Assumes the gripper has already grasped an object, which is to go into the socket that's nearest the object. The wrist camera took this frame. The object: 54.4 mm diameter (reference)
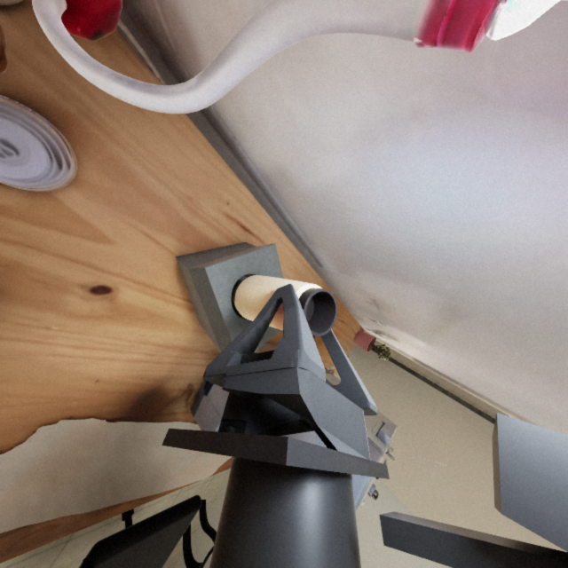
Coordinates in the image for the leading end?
(254, 297)

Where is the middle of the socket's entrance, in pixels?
(251, 296)

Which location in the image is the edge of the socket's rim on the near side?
(231, 294)

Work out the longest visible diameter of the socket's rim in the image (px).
46

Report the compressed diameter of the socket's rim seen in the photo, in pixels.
36

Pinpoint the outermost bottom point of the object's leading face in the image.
(251, 318)

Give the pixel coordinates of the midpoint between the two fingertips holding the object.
(301, 302)

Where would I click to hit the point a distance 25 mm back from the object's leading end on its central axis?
(264, 299)

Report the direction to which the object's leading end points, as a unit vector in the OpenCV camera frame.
[-0.57, -0.04, 0.82]

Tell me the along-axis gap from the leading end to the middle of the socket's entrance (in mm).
8.5

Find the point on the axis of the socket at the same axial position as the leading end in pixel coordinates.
(255, 297)

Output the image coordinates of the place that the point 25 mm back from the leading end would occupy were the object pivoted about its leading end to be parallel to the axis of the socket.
(268, 298)

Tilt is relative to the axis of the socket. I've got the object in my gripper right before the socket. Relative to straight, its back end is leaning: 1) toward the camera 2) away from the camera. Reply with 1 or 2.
1

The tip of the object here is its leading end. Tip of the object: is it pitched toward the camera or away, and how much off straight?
Away, 14°
